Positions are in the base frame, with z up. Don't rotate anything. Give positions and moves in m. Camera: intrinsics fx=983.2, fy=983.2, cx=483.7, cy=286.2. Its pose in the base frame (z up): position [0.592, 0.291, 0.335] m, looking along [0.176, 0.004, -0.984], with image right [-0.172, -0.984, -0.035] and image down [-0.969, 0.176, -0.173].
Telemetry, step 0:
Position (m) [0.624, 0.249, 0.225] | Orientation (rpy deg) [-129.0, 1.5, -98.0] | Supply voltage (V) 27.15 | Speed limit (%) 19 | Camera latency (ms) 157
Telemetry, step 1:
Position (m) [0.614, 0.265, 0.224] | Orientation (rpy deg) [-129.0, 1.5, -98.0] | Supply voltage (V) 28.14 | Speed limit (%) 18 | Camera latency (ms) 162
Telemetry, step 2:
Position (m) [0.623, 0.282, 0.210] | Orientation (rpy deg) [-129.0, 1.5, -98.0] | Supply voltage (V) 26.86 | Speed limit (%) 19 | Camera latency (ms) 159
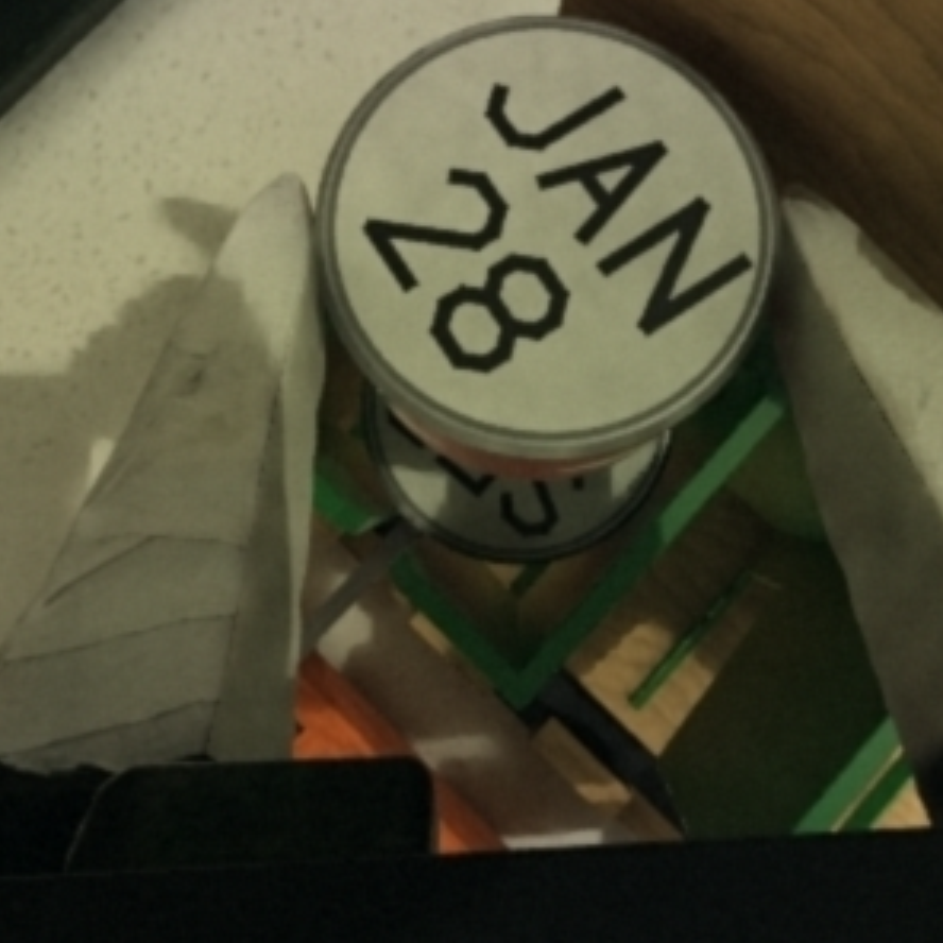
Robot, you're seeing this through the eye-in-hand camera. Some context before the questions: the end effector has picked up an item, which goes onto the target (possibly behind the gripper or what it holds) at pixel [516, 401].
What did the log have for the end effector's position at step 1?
[0.614, 0.265, 0.224]
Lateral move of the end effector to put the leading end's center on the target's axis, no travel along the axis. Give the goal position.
[0.610, 0.287, 0.210]
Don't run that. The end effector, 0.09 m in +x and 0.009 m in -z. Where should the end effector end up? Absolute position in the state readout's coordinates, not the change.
[0.713, 0.282, 0.201]
